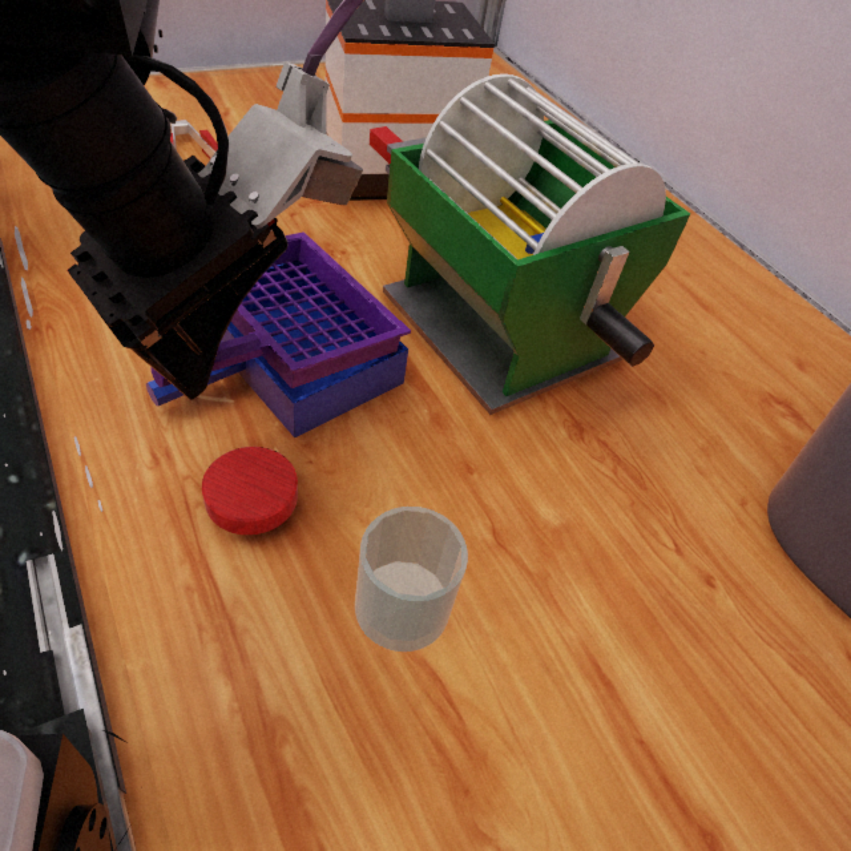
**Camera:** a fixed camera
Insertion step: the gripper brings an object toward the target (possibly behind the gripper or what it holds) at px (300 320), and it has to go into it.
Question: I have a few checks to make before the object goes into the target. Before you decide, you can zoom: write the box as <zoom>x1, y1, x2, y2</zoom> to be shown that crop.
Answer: <zoom>130, 90, 570, 530</zoom>
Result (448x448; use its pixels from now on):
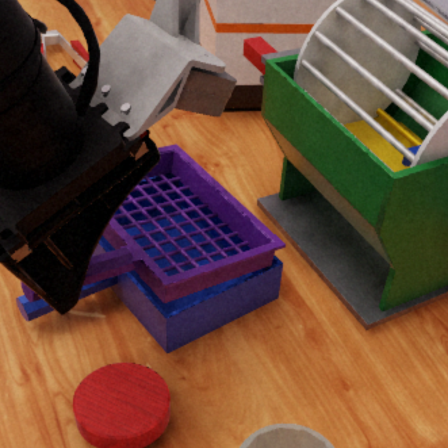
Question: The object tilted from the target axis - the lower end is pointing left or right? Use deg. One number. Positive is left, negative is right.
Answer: 7
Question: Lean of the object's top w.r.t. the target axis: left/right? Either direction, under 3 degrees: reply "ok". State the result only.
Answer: Right
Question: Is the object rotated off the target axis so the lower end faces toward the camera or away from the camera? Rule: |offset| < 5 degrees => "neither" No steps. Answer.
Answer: neither
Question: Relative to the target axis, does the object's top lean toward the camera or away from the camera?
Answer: Away
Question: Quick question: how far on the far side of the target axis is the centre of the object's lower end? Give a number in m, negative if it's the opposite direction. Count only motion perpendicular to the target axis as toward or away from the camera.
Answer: -0.0056
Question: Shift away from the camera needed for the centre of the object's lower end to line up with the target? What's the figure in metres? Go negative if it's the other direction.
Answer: 0.0056
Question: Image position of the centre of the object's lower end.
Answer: [168, 230]
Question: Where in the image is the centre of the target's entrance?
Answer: [173, 234]
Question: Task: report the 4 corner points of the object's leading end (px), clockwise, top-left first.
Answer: [65, 194], [172, 170], [271, 265], [164, 303]
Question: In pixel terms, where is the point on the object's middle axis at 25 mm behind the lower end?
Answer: [172, 202]
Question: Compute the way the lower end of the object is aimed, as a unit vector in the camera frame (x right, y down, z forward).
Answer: [-0.24, 0.69, 0.68]
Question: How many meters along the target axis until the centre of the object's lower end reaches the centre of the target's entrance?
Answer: 0.0089 m
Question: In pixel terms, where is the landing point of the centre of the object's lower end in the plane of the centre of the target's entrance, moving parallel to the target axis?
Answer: [168, 239]
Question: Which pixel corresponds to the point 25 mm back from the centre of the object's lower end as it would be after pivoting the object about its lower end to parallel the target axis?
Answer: [167, 203]
